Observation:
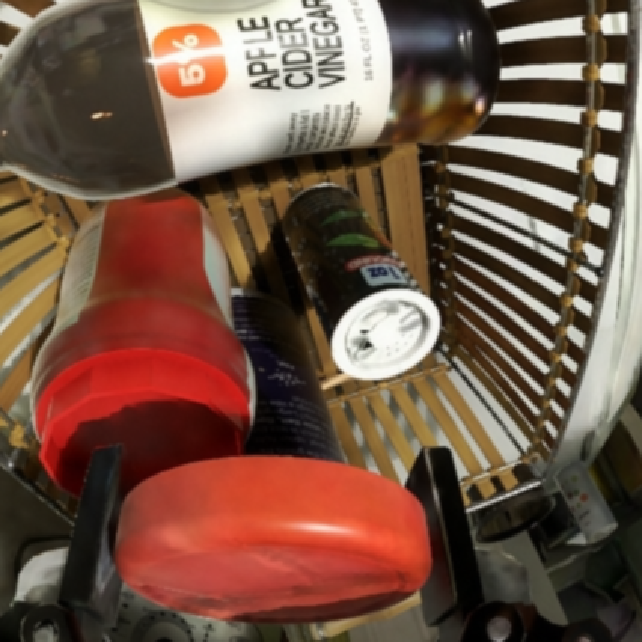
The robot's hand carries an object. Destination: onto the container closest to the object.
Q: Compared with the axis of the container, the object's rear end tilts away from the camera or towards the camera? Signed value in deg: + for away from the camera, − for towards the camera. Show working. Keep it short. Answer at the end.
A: If it were straight, the object would be seen about 63° from end-on
It's seen about 67° from end-on
Its rear end leans 67 - 63 = 4° away from the camera, so its leading end points towards the camera
Answer: 4

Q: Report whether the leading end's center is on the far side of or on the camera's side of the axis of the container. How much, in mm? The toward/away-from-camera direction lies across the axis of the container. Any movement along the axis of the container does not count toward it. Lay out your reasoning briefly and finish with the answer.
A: Leading end at (273, 533), container at (143, 461)
Gap along the axis ≈ 34.3 mm
Pushed straight on, it lands at (250, 415)
Its miss has a component of 37.6 px towards the camera
Scale that way ≈ 2.37 px/mm
Offset = 37.6 / 2.37 = 15.9 mm
Answer: 15.9 mm to the camera's side

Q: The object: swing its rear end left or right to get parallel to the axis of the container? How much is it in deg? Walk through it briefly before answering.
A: Leading end at (273, 533)
10 mm back along its center line: (272, 577)
If it were straight, that would be at (281, 575)
The difference has a component of 9.1 px left
At about 4.82 px/mm, that's 9.1 / 4.82 = 1.9 mm
Its rear end leans asin(1.9 / 10) = 11° that way, so its leading end points right
Answer: 11 deg right

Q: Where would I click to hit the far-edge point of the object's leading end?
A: (265, 579)

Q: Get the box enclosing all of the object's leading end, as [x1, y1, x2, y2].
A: [122, 452, 424, 579]

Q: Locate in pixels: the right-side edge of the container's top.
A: (246, 452)

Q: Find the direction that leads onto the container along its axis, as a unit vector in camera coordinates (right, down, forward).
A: [-0.19, -0.74, 0.65]

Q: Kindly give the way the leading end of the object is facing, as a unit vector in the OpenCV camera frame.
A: [0.01, -0.79, 0.61]

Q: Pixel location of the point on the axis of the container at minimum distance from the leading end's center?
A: (147, 576)
